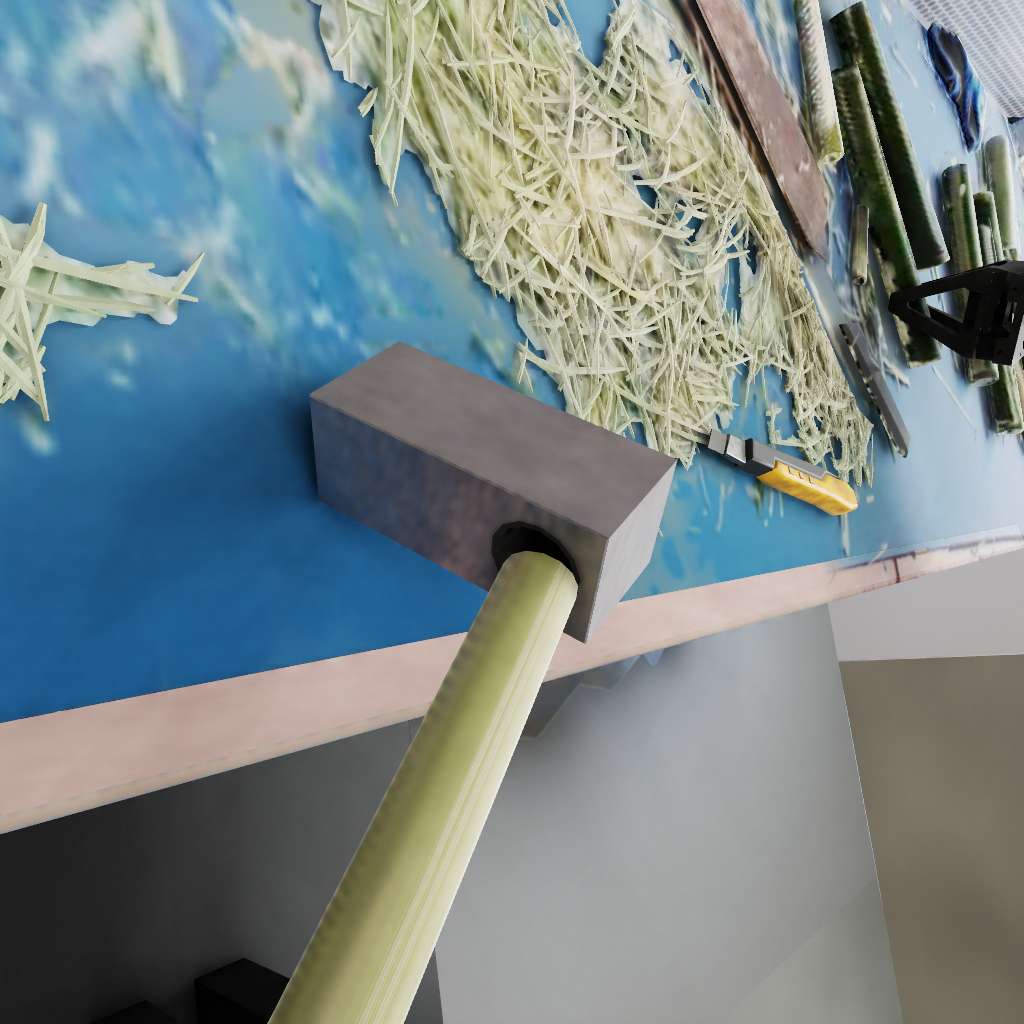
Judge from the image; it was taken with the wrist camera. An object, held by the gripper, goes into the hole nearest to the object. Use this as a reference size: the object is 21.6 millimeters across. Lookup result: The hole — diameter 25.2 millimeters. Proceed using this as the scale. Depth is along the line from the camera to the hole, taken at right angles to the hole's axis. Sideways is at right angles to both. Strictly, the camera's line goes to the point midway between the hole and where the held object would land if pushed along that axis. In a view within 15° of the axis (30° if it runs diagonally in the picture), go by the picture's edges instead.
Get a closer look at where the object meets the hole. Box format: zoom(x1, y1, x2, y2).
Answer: zoom(250, 430, 650, 830)
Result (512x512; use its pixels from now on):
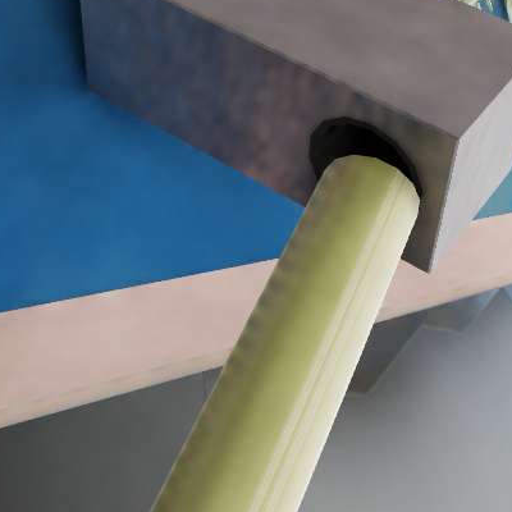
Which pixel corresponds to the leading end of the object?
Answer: (370, 192)
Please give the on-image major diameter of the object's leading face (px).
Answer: 101 px
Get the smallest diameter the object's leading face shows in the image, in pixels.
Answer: 65 px
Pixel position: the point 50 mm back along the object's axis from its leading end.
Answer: (280, 389)
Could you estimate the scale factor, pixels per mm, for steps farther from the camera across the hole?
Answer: 3.0
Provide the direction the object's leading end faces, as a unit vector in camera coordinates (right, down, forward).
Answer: [0.34, -0.64, 0.69]
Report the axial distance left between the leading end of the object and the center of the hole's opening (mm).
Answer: 3.2 mm
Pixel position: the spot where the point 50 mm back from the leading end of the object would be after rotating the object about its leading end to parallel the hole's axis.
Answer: (224, 352)
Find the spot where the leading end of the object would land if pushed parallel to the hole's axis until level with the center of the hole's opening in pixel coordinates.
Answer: (378, 183)
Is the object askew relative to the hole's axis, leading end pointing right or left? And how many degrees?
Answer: left, 13.5°
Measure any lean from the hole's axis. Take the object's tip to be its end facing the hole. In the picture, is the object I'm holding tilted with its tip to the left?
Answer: Yes
